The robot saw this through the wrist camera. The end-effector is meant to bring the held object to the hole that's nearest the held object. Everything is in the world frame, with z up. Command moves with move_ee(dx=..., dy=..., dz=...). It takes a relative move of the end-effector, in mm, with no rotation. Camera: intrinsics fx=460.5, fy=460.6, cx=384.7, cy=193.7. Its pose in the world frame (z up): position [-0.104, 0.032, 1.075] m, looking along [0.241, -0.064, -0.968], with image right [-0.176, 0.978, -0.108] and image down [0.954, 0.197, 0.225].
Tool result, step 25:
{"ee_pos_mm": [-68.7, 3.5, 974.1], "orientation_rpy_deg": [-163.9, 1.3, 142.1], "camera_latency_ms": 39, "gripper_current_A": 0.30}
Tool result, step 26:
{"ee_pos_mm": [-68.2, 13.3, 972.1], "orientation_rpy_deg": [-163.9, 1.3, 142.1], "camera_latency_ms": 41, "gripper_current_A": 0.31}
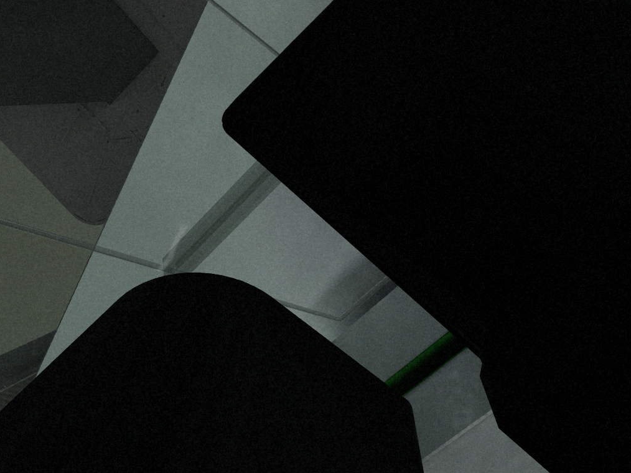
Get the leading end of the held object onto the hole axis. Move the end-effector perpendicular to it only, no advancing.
move_ee(dx=25.8, dy=-12.4, dz=11.6)
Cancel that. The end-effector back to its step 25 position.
move_ee(dx=-0.5, dy=-9.8, dz=2.0)
